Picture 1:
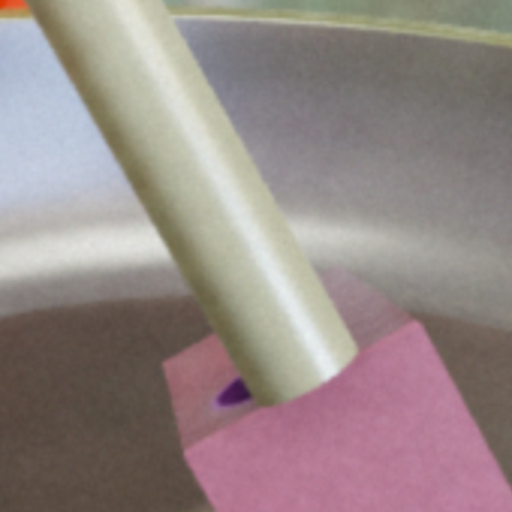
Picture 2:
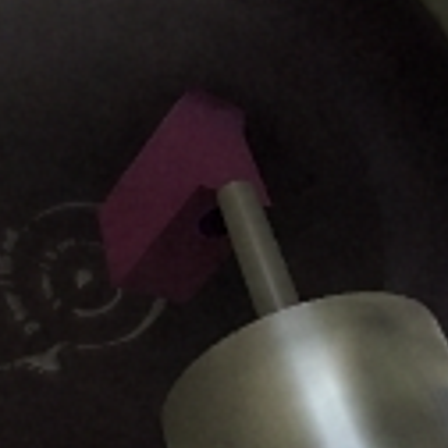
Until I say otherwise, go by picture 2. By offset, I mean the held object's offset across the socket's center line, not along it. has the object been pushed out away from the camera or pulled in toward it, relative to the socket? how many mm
pulled in toward the camera, 9 mm

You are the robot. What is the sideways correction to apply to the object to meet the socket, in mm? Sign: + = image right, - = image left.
-6 mm
